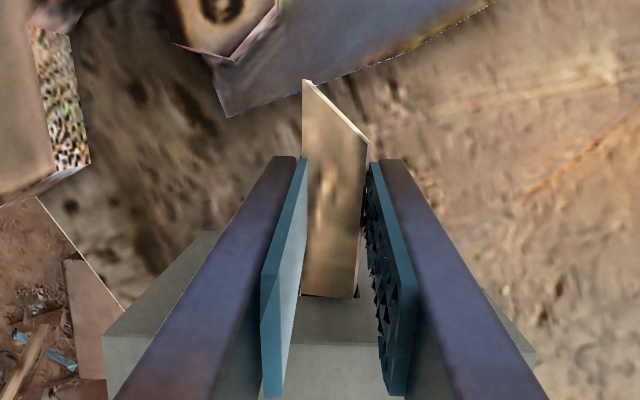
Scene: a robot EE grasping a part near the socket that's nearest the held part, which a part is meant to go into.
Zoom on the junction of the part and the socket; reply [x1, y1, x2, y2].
[200, 100, 450, 350]
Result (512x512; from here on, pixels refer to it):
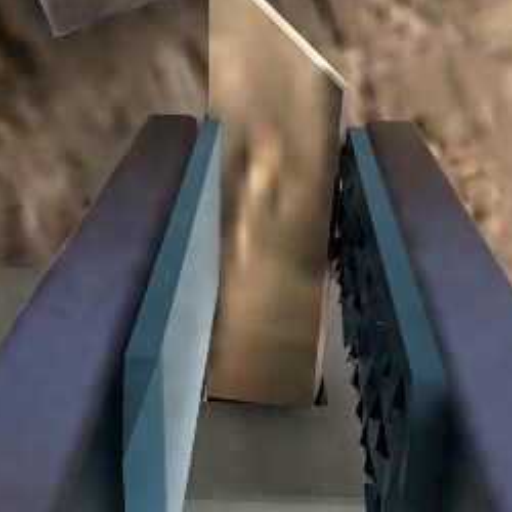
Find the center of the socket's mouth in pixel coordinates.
(265, 388)
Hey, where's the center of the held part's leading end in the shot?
(263, 391)
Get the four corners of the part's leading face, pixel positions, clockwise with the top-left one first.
(220, 373), (320, 387), (311, 412), (205, 396)
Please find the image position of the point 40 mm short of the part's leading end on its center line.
(278, 79)
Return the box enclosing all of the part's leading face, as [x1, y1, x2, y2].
[205, 373, 320, 412]
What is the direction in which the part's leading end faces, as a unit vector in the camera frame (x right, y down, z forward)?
[-0.04, 0.97, 0.24]
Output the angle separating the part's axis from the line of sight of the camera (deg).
63°
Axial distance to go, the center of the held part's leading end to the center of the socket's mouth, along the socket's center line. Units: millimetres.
1.3 mm
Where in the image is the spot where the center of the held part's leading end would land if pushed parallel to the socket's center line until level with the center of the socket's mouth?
(263, 400)
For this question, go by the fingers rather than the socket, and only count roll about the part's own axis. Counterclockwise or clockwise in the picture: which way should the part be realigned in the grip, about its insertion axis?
counterclockwise
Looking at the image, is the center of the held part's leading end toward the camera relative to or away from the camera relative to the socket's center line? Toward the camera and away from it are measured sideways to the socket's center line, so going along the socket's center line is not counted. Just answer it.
toward
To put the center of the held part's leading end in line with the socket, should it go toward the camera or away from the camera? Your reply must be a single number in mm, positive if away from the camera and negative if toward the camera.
3.5
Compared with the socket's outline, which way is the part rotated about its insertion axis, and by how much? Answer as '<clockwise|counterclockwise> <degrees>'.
clockwise 13
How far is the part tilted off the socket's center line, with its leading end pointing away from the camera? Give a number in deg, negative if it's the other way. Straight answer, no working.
0
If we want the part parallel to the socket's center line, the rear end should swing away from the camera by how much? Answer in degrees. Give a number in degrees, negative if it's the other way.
0
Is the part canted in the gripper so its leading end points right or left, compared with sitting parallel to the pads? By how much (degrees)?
left, 1°
